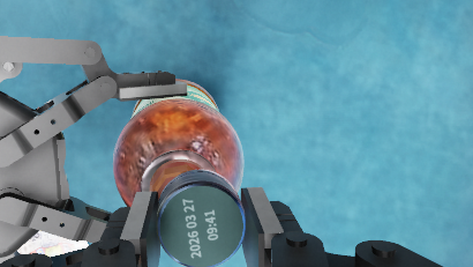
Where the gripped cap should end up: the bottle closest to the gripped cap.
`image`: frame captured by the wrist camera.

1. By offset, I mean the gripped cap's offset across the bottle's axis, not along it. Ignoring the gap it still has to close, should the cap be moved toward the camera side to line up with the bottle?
No
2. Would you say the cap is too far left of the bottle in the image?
No
